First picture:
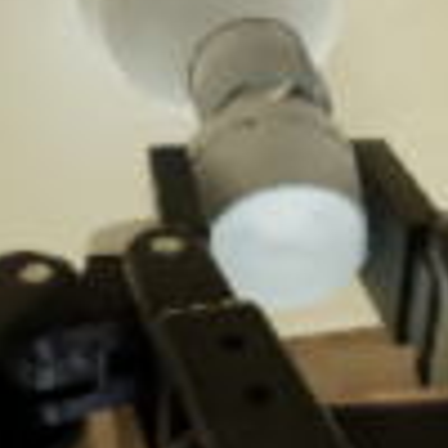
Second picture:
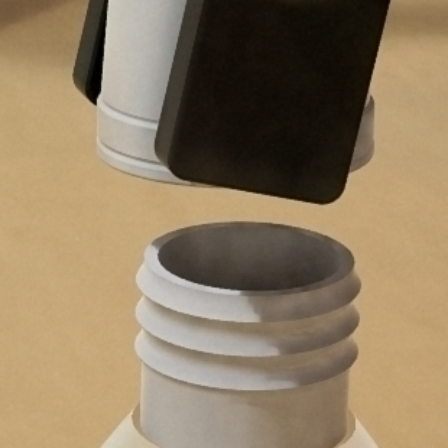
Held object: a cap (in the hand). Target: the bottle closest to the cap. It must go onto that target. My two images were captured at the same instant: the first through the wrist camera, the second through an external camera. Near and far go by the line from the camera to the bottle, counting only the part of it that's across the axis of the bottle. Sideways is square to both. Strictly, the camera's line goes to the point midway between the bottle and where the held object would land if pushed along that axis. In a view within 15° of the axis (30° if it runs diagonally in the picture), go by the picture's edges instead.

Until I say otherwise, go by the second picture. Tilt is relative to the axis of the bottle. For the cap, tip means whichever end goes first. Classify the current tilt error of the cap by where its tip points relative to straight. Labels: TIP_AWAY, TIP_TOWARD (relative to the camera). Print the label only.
TIP_TOWARD
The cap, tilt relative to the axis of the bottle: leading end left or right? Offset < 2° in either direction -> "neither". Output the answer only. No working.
neither
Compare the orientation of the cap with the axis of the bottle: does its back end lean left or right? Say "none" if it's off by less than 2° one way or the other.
none
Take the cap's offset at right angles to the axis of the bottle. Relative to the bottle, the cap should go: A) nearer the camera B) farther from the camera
A
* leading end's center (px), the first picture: [264, 168]
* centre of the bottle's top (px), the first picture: [270, 127]
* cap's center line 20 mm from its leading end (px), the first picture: [282, 239]
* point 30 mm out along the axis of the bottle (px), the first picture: [311, 225]
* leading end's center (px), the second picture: [235, 153]
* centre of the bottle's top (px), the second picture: [249, 257]
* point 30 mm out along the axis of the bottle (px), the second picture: [256, 15]
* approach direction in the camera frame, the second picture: [-0.02, 0.94, 0.35]
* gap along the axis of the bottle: 11.8 mm
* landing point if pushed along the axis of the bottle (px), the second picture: [232, 246]
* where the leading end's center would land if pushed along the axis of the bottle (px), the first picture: [250, 132]
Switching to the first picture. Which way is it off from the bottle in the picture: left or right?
Left
